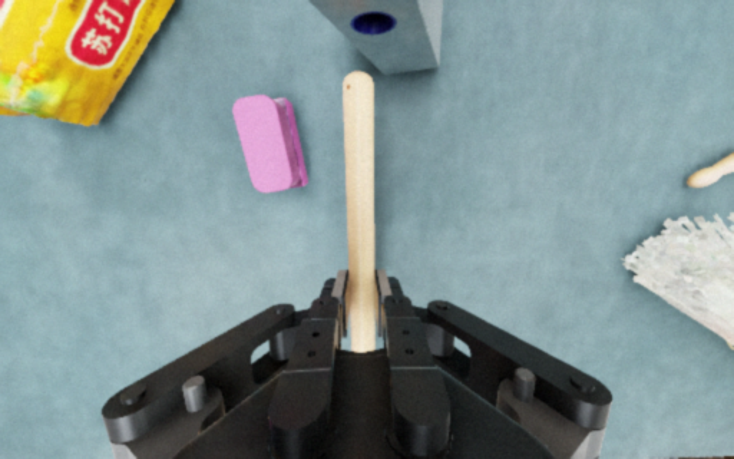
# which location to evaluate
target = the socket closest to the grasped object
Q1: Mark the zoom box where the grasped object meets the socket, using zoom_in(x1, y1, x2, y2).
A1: zoom_in(190, 0, 450, 260)
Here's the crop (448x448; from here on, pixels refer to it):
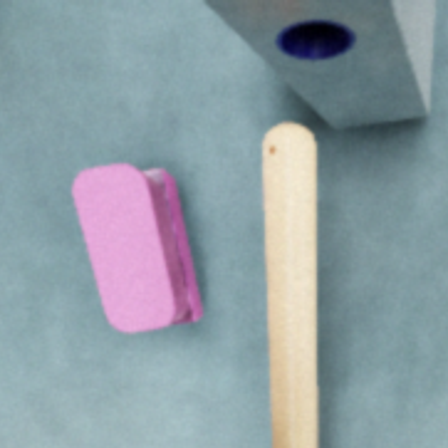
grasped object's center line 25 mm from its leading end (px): [290, 222]
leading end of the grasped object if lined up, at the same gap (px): [316, 128]
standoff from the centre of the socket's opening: 20.6 mm
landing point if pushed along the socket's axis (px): [286, 37]
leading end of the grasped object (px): [288, 125]
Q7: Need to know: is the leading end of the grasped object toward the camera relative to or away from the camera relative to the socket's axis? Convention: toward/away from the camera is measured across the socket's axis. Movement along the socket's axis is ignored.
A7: toward
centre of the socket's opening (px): [315, 41]
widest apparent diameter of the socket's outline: 70 px
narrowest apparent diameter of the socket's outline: 35 px
